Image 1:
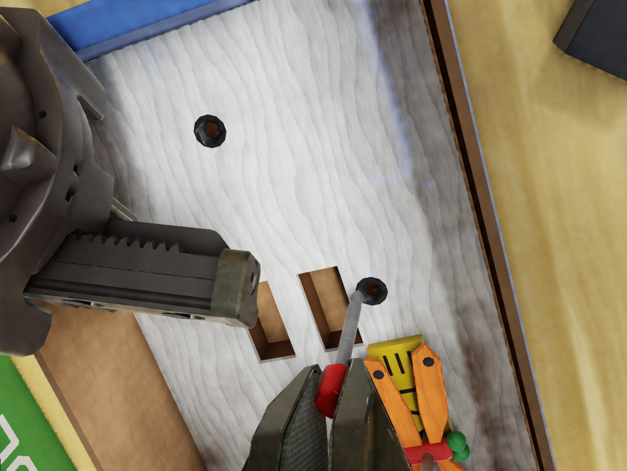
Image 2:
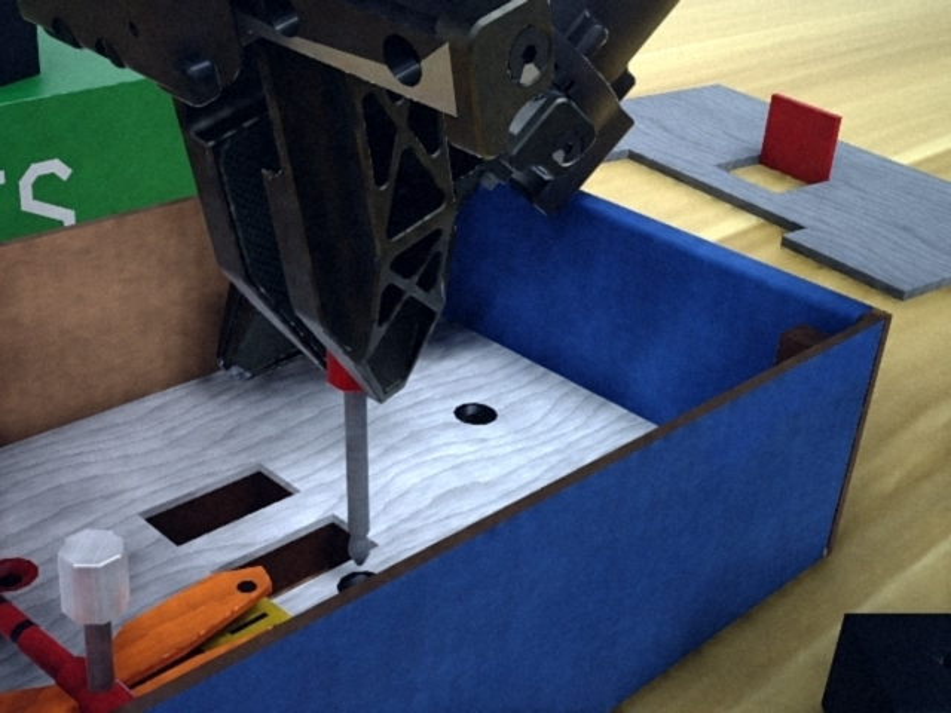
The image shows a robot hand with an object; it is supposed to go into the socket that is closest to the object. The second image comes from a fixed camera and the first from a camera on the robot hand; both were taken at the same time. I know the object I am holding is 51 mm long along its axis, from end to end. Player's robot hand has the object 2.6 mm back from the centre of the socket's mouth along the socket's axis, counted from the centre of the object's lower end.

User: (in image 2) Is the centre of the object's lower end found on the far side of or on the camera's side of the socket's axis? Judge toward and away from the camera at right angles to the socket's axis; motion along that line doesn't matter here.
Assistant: far side
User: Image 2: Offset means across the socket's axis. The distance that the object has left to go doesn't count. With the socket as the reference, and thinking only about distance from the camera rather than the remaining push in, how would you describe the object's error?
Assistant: Further from the camera than the target
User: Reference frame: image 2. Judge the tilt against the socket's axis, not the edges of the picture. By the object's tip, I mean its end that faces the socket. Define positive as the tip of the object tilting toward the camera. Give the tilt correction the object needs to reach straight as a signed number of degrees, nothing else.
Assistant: 2
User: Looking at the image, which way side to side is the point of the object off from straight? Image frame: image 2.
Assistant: Right
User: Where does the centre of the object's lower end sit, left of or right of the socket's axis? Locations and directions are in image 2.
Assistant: left
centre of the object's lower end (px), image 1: (358, 292)
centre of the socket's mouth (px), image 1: (371, 291)
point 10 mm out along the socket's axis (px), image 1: (367, 307)
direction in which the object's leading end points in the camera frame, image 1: [0.18, -0.46, 0.87]
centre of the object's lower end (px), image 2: (359, 563)
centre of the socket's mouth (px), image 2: (364, 587)
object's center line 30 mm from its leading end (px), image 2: (356, 429)
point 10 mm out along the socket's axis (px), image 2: (366, 543)
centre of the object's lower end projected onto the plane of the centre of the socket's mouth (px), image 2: (359, 574)
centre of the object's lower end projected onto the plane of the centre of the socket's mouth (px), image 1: (359, 288)
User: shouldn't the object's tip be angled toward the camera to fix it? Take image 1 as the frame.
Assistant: no
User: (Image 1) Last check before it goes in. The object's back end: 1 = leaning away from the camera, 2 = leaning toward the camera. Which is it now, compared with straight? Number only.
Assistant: 1
